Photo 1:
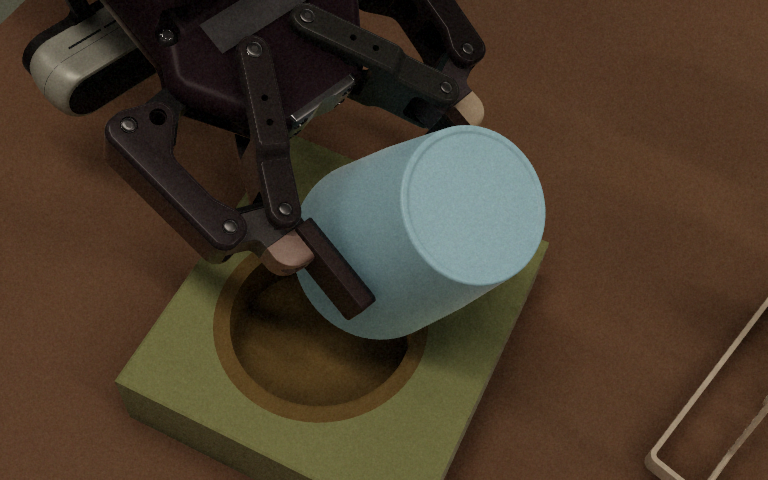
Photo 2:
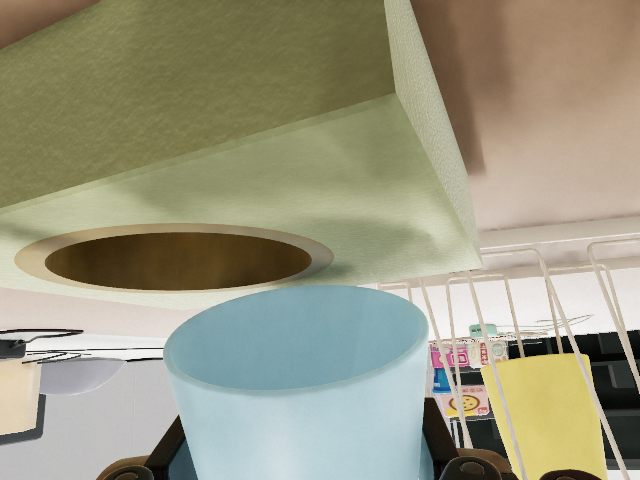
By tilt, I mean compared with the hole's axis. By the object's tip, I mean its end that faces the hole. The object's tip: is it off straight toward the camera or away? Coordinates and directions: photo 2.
Toward, by 27°.
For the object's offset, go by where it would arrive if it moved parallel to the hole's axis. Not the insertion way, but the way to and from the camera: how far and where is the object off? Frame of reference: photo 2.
8.0 mm too close to the camera
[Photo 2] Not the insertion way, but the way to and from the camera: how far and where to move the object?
8.0 mm farther from the camera
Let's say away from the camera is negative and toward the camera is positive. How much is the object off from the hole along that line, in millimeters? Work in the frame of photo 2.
+8.0 mm
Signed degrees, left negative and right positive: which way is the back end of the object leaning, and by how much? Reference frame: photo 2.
+6°
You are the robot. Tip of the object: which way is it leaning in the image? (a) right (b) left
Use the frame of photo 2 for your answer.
b
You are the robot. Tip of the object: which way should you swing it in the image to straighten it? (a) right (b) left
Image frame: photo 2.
a
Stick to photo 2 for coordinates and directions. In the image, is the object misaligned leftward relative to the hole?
No
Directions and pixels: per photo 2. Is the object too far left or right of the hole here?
right
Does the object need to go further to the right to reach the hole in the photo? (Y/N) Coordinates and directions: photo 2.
N
